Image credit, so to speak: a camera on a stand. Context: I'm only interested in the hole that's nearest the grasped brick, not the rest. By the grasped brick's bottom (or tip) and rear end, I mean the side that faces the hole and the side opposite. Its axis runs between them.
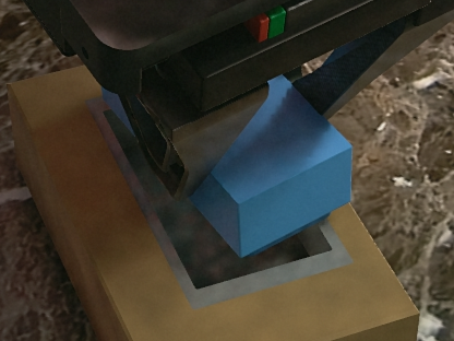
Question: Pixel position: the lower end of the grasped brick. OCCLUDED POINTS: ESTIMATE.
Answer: (224, 163)

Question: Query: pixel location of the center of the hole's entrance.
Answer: (213, 178)

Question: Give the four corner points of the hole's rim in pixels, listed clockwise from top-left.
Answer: (102, 111), (228, 79), (333, 250), (196, 289)

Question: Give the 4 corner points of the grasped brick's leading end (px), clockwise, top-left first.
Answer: (117, 114), (206, 73), (337, 213), (244, 261)

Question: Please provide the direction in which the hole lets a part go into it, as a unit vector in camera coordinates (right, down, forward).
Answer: [-0.05, 0.68, 0.73]

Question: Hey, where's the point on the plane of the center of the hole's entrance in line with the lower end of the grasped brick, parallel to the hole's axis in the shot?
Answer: (224, 168)

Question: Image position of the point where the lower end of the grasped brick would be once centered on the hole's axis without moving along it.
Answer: (213, 172)

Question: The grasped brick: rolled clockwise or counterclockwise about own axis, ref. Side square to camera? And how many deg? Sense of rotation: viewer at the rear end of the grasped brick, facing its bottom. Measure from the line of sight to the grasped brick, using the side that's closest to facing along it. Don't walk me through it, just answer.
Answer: Counterclockwise, 30 degrees

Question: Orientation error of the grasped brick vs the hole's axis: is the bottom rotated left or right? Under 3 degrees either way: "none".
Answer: none

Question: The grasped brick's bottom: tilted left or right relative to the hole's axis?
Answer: Right

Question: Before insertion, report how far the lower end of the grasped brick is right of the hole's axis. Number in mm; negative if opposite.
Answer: 2.7

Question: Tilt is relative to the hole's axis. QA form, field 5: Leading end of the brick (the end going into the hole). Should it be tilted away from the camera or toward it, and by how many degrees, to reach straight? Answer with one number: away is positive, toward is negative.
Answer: -4°

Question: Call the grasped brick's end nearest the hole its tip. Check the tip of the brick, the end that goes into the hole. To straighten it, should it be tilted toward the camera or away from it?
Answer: Toward the camera

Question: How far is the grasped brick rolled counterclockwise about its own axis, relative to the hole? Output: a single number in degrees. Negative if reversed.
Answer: 11

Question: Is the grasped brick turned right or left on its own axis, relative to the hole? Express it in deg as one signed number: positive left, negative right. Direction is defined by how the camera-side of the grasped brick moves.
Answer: -11

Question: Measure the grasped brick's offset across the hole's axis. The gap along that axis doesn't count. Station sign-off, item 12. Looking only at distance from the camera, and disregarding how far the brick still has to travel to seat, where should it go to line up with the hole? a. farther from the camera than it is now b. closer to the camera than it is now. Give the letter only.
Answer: b

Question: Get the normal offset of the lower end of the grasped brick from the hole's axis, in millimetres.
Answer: 4.4 mm
